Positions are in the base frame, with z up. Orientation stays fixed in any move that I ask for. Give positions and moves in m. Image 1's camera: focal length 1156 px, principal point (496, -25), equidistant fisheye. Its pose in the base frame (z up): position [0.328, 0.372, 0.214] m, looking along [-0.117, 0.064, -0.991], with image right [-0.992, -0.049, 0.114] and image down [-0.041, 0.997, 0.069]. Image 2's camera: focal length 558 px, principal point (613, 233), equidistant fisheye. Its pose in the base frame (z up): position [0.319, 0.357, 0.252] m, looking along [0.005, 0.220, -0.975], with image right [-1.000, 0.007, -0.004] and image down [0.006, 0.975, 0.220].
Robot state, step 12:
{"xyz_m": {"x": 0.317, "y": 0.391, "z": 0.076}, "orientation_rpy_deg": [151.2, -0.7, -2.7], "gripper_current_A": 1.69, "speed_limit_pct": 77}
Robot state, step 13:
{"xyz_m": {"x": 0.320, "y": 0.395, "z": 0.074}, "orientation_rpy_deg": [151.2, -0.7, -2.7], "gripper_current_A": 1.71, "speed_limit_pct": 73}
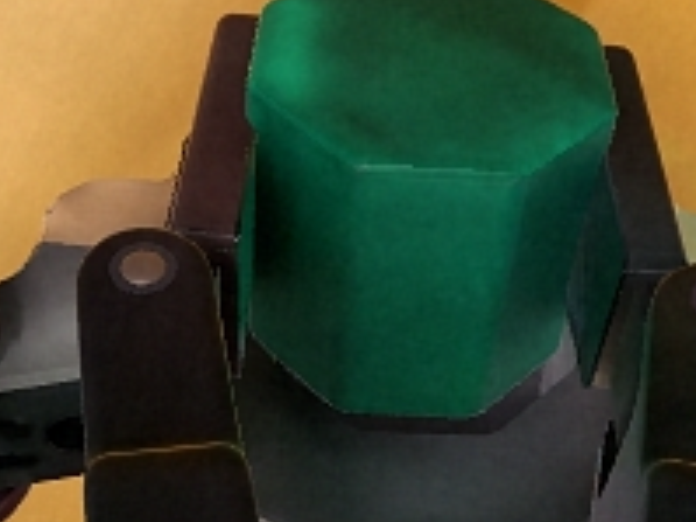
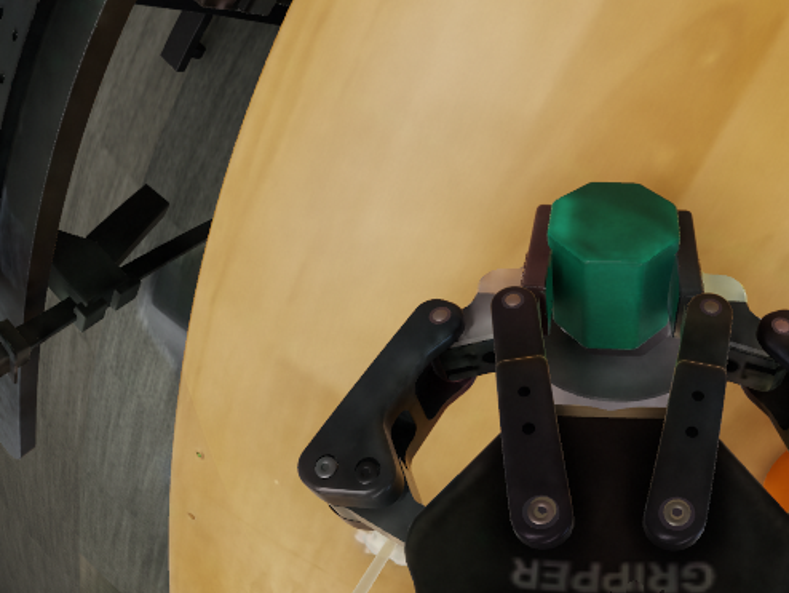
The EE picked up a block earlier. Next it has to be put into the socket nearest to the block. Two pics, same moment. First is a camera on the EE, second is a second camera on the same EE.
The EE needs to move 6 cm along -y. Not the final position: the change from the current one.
{"x": 0.000, "y": -0.060, "z": 0.000}
